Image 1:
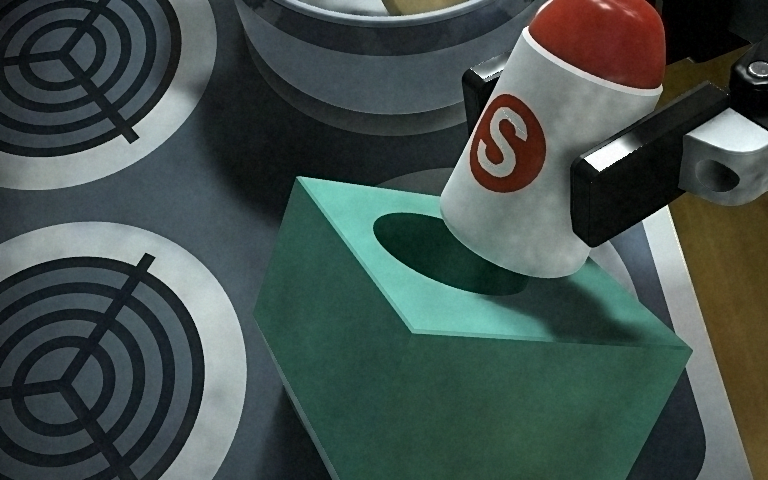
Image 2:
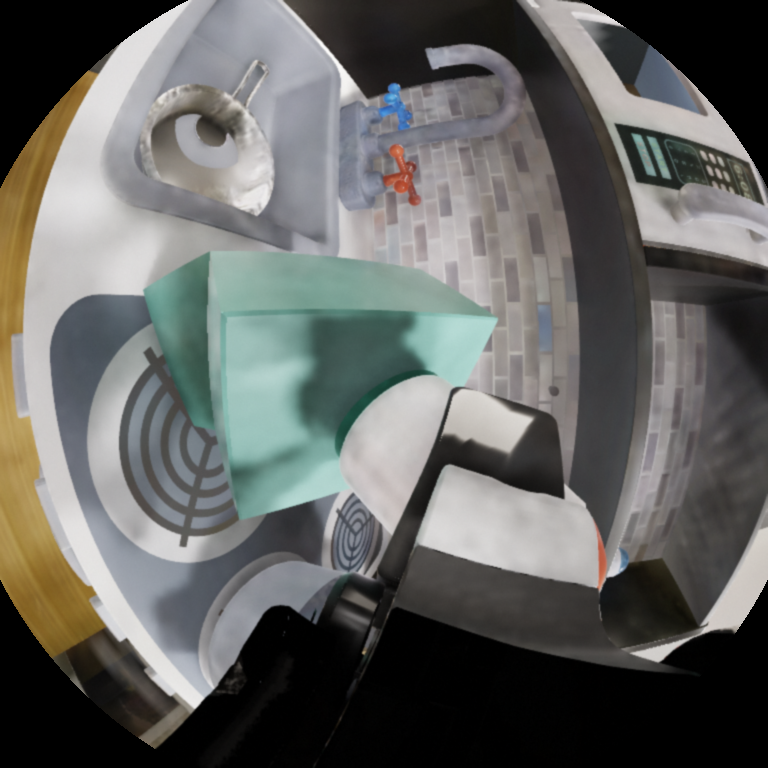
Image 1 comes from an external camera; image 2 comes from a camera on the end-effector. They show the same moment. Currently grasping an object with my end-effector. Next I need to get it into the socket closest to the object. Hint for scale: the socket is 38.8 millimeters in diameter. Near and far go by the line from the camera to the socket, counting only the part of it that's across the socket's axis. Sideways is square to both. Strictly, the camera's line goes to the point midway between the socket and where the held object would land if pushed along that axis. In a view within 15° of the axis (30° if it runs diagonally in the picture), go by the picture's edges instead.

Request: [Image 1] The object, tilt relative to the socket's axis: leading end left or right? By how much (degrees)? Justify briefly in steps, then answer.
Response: Leading end at [509, 235]
50 mm back along its center line: [603, 36]
If it were straight, that would be at [595, 28]
The difference has a component of 9.1 px right
At about 4.84 px/mm, that's 9.1 / 4.84 = 1.9 mm
Its rear end leans asin(1.9 / 50) = 2° that way, so its leading end points left
=> 2° left

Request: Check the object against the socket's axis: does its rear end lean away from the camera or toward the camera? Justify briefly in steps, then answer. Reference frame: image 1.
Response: Leading end at [509, 235]
50 mm back along its center line: [603, 36]
If it were straight, that would be at [595, 28]
The difference has a component of 3.3 px toward the camera
At about 0.61 px/mm, that's 3.3 / 0.61 = 5.4 mm
Its rear end leans asin(5.4 / 50) = 6° that way, so its leading end points away from the camera
=> Toward

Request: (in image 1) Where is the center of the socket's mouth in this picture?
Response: [451, 251]

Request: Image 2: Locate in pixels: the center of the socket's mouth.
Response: [393, 422]

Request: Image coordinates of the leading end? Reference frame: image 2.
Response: [397, 432]

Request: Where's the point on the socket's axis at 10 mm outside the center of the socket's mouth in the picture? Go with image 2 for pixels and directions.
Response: [411, 445]

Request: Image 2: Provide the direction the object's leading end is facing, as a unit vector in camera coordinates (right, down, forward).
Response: [-0.58, -0.52, 0.63]

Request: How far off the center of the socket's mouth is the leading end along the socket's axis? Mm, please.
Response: 9.5 mm

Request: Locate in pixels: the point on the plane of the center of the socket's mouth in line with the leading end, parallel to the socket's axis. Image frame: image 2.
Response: [378, 408]

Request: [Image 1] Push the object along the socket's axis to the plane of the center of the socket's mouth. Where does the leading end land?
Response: [494, 270]

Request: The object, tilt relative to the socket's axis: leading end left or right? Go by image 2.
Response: Left

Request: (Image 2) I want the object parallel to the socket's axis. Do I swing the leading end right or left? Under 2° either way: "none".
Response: Right
